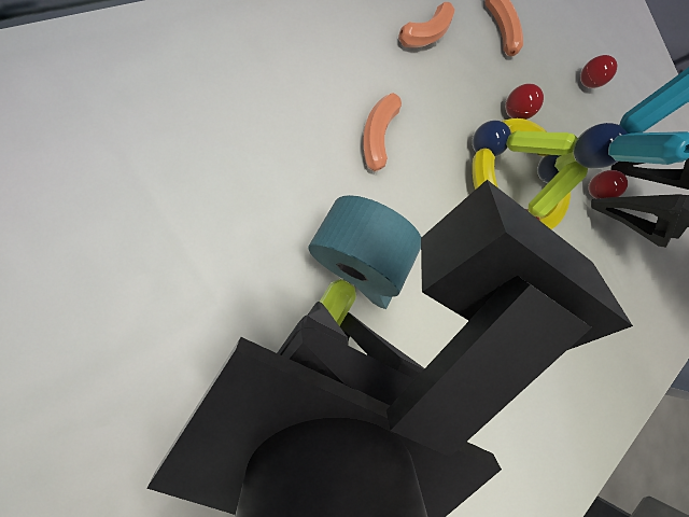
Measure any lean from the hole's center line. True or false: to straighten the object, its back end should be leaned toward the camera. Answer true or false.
true

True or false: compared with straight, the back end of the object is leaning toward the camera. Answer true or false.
false

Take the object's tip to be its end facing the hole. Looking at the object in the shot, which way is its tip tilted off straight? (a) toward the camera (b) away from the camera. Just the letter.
a
